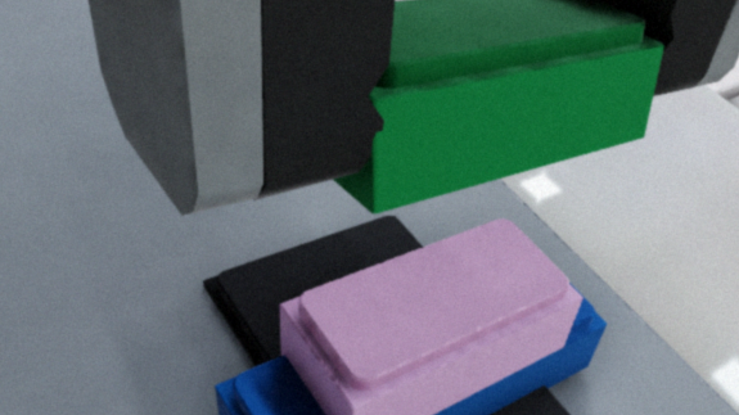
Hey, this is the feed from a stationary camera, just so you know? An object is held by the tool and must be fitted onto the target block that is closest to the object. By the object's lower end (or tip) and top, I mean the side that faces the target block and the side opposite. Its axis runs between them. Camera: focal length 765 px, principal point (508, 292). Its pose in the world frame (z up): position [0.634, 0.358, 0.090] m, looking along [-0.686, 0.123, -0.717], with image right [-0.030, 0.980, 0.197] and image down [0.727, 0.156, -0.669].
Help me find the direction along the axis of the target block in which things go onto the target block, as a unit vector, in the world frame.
[0.00, 0.00, -1.00]
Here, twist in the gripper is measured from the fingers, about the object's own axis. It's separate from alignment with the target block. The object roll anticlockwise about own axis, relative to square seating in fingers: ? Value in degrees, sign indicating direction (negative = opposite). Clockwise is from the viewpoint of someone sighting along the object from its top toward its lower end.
-1
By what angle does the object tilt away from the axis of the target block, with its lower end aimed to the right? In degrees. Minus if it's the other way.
6
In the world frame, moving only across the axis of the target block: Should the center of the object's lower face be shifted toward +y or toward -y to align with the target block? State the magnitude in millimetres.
0.4 mm -y
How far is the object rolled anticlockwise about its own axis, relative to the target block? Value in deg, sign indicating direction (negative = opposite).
-1
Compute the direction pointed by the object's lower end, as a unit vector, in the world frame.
[0.19, 0.10, -0.98]
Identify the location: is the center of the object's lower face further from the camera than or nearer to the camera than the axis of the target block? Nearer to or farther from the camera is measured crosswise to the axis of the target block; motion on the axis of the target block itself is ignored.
Further
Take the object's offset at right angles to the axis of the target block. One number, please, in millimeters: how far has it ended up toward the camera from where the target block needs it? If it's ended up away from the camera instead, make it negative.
-2.4 mm
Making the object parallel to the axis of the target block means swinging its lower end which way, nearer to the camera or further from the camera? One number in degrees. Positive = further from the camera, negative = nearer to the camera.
11
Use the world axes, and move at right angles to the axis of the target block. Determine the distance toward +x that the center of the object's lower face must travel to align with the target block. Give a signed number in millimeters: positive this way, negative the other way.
2.4
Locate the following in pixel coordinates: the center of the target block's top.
(442, 289)
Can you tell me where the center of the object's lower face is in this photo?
(474, 137)
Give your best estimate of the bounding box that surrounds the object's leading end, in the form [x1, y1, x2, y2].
[284, 83, 645, 214]
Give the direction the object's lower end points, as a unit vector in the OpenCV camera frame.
[-0.10, 0.81, 0.58]
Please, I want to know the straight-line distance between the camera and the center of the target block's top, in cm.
8.7 cm
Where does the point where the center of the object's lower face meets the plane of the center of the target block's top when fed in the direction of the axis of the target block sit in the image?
(446, 274)
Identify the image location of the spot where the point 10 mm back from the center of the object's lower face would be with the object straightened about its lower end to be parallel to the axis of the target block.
(493, 44)
